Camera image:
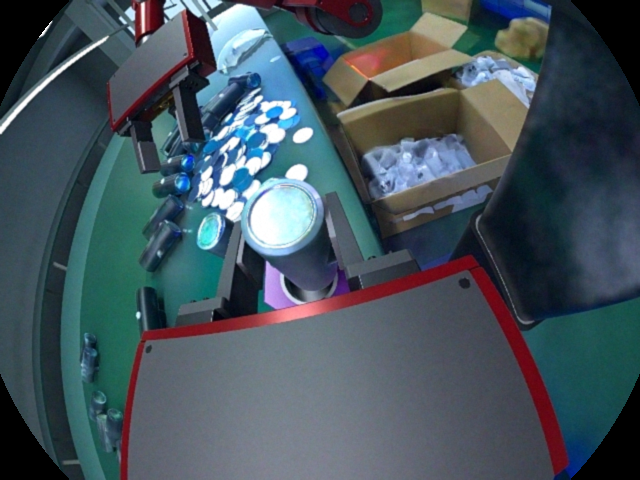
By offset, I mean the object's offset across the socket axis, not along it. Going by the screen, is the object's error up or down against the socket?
The error is up on the screen.
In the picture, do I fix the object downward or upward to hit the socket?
Fix it downward in the picture.
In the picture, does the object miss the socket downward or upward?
It misses upward in the picture.
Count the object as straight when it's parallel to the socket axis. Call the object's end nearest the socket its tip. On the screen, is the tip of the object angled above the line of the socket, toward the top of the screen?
No
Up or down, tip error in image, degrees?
Down 6.2°
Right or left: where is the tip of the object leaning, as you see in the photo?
right
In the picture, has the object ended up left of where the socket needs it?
No
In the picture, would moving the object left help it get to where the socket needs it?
Yes
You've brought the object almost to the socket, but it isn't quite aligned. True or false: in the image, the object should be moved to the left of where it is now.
True
